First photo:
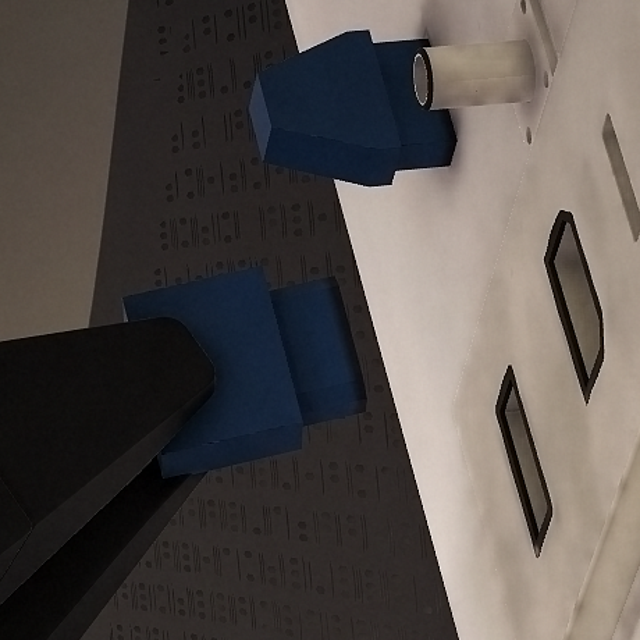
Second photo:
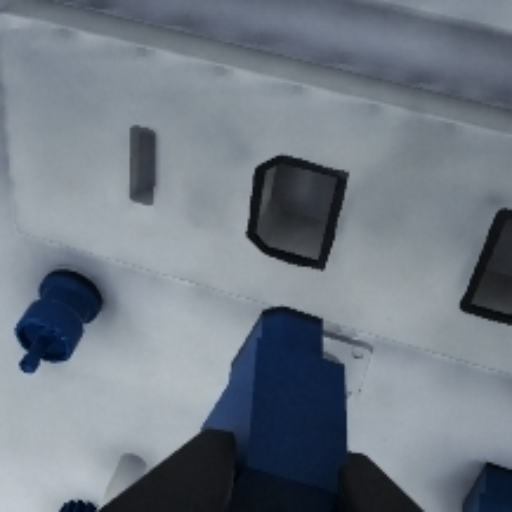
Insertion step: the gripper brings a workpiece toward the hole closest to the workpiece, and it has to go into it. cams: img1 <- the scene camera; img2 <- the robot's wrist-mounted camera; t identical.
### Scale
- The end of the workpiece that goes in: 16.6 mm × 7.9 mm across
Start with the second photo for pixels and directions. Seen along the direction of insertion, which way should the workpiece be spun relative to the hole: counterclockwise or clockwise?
It should be spun counterclockwise.
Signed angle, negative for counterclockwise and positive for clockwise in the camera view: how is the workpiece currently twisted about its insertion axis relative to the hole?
15°
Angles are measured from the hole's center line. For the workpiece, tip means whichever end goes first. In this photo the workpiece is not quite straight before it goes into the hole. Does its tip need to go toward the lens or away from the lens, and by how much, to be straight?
Toward the lens, 2°
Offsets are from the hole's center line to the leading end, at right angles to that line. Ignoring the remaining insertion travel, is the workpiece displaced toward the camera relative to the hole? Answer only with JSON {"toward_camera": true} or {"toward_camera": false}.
{"toward_camera": true}
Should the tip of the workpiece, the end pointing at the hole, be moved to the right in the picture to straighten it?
Yes
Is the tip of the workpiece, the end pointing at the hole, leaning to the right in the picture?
No
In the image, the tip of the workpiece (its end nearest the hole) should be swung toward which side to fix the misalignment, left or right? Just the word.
right
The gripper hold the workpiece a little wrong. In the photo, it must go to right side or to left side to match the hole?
Left side
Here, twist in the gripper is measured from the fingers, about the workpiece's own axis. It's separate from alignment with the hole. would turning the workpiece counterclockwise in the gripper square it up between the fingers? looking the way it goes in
yes
